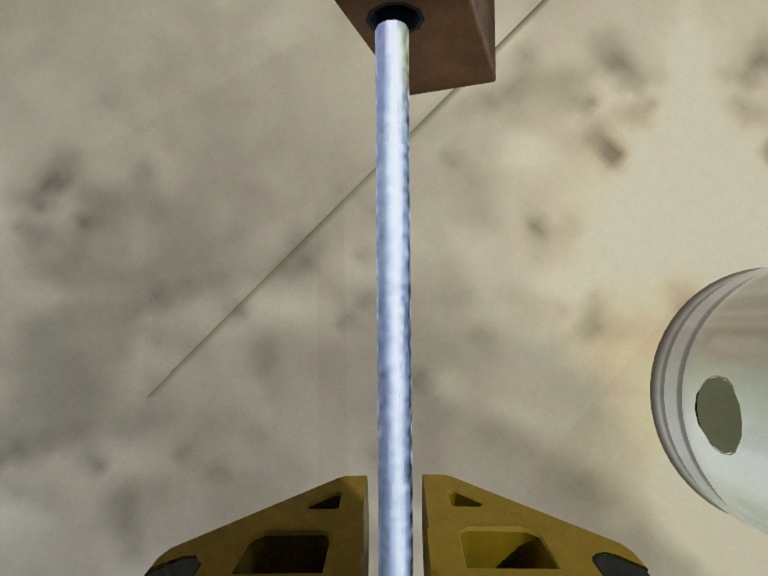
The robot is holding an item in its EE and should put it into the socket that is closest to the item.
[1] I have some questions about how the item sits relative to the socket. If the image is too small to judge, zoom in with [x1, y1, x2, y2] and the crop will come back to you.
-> [280, 0, 500, 220]
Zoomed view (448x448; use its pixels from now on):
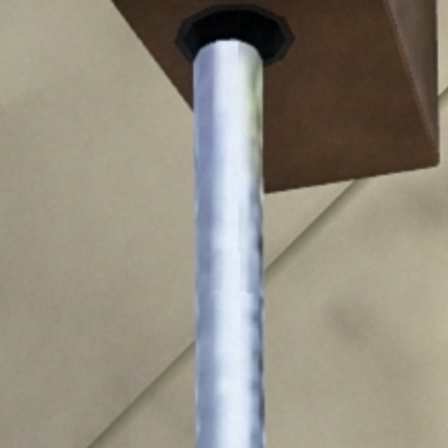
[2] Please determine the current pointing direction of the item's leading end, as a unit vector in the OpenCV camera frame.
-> [-0.01, -1.00, 0.04]
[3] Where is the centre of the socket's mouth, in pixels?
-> [234, 40]
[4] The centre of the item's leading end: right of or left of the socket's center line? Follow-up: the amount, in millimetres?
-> 0.6 mm left
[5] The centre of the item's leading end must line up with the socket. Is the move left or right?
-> right
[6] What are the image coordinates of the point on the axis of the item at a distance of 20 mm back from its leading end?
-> [229, 273]
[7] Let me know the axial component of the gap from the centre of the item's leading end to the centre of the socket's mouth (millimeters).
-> 2.4
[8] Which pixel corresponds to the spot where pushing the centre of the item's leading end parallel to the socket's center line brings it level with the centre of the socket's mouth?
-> [227, 30]
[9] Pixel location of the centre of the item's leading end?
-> [227, 55]
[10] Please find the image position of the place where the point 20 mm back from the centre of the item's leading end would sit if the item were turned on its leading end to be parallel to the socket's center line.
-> [228, 270]
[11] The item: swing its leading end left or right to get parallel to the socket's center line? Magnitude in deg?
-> 0 deg
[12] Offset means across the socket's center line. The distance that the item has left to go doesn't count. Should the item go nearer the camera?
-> No
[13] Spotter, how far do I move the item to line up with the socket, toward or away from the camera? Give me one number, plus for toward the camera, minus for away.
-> -1.5 mm
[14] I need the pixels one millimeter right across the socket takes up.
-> 10.8
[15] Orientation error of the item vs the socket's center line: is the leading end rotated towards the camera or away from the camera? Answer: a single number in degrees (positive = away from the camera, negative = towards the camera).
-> -2
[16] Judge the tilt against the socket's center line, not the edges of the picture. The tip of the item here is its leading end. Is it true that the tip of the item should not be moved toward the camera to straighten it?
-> Yes
